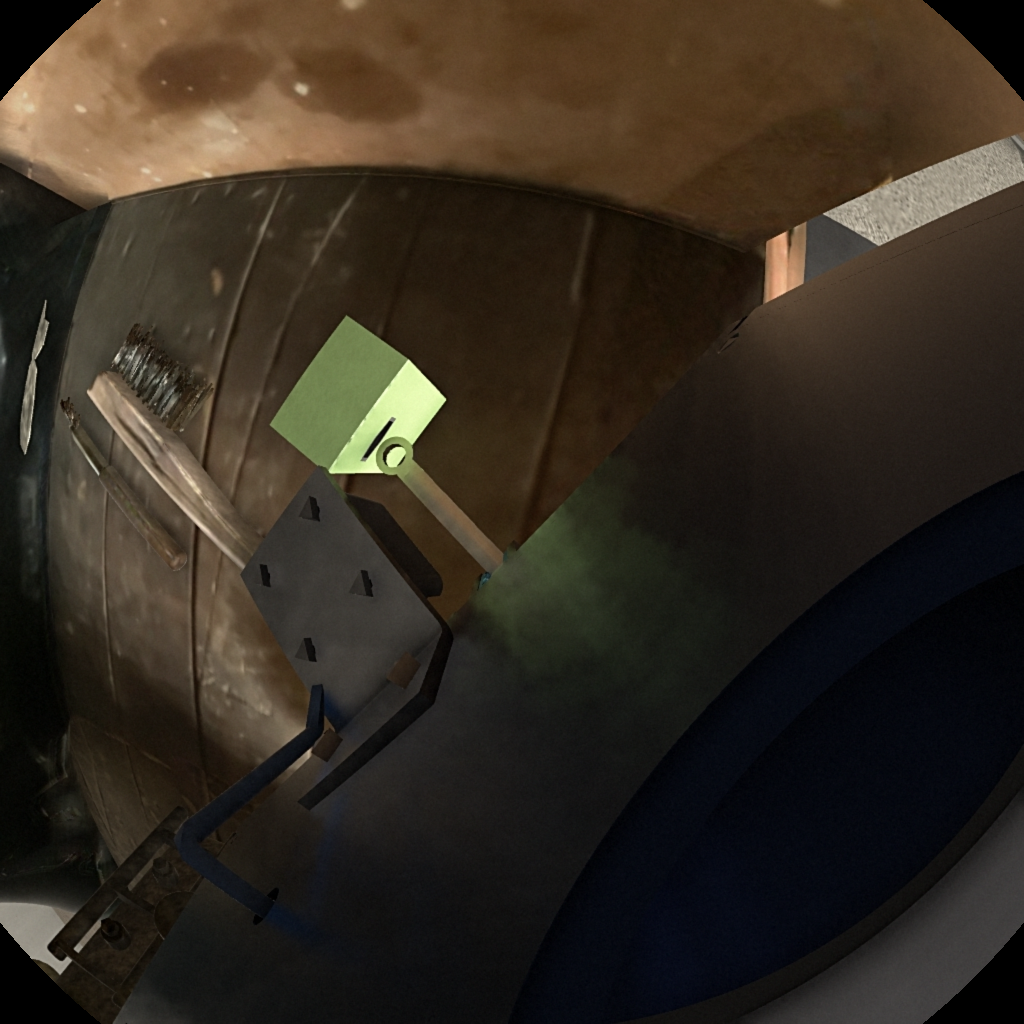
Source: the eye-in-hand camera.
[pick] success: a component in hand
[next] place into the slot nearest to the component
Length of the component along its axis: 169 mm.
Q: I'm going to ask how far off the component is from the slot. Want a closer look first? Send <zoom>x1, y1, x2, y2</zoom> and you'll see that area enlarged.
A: <zoom>320, 350, 540, 570</zoom>
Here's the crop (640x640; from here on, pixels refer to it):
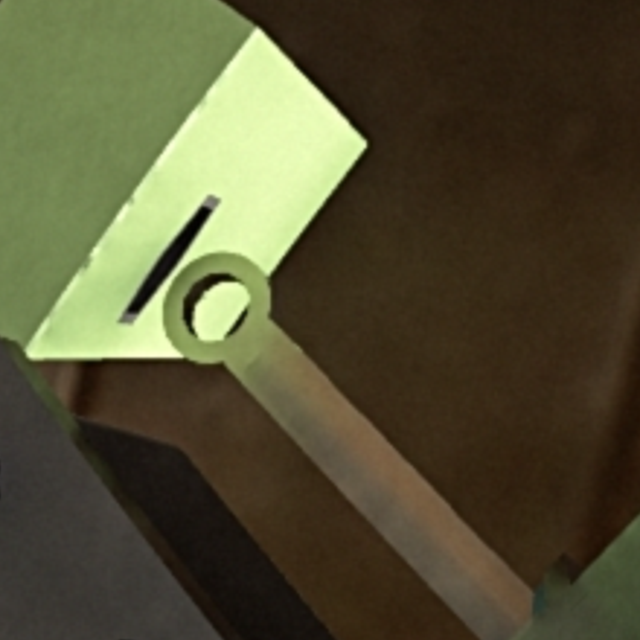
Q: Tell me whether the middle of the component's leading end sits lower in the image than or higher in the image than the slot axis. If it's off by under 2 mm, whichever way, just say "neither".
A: neither
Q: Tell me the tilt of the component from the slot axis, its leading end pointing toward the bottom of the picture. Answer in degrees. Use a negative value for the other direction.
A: -8
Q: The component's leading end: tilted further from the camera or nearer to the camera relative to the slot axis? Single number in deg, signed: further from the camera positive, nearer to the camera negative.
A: 15
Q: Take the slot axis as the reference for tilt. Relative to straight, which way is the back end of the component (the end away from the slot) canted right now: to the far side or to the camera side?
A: Camera side
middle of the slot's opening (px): (169, 260)
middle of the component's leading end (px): (186, 274)
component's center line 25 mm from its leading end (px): (292, 388)
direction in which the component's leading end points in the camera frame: [-0.69, -0.69, 0.21]
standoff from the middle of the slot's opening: 0.35 cm
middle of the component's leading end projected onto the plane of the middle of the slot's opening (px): (168, 260)
